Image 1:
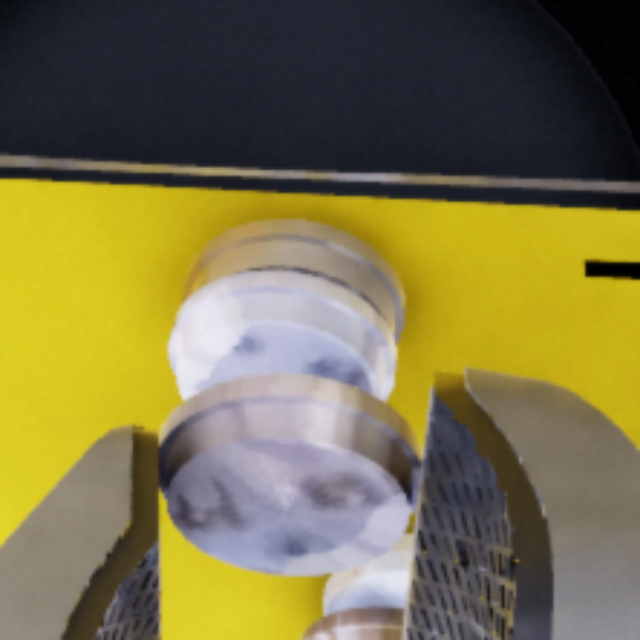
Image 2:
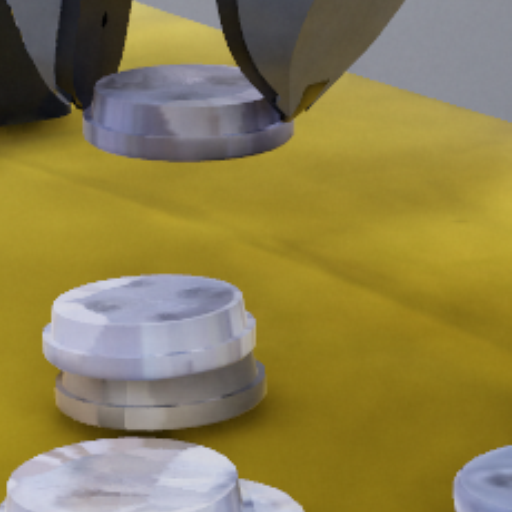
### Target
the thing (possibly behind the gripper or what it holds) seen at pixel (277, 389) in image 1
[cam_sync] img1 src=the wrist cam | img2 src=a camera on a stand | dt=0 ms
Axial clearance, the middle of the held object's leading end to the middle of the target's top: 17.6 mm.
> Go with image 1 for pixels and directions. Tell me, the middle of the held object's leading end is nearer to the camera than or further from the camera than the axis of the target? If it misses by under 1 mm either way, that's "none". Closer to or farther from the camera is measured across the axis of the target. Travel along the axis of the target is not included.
nearer
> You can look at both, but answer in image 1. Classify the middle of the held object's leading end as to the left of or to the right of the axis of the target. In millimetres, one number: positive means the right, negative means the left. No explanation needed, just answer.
1.9
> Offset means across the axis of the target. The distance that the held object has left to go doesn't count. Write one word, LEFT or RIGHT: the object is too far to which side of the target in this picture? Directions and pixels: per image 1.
RIGHT
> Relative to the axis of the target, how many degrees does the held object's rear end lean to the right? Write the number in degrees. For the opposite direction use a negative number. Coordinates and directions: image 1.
3
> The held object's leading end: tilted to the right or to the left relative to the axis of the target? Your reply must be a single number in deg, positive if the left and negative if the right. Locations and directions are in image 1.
3
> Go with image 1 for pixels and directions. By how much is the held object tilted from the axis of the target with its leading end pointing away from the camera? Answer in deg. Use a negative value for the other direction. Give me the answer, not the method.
-1
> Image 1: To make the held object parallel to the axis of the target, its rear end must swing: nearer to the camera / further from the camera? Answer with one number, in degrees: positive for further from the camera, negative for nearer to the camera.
-1
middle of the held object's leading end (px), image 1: (289, 453)
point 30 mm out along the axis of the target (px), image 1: (249, 630)
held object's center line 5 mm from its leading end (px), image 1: (287, 496)
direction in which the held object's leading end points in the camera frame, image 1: [0.10, -0.67, 0.73]
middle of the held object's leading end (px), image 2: (188, 136)
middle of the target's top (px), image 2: (147, 298)
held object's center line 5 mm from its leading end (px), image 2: (188, 96)
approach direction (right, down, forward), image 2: [0.08, 0.96, 0.28]
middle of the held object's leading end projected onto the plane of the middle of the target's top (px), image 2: (194, 273)
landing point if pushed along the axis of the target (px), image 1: (303, 319)
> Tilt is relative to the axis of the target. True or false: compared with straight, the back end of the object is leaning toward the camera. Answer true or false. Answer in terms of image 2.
true
